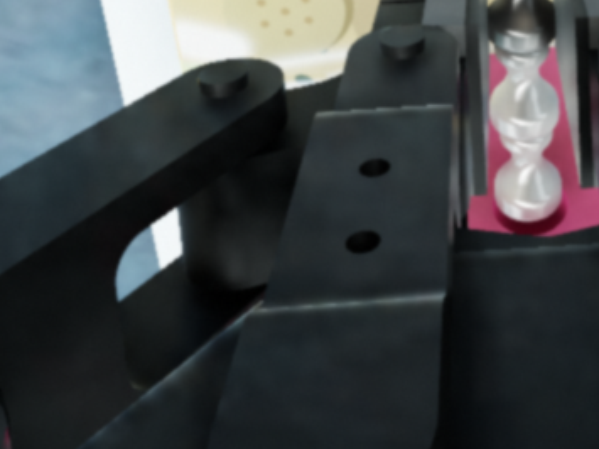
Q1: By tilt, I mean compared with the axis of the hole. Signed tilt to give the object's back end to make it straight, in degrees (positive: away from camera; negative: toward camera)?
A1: -4°
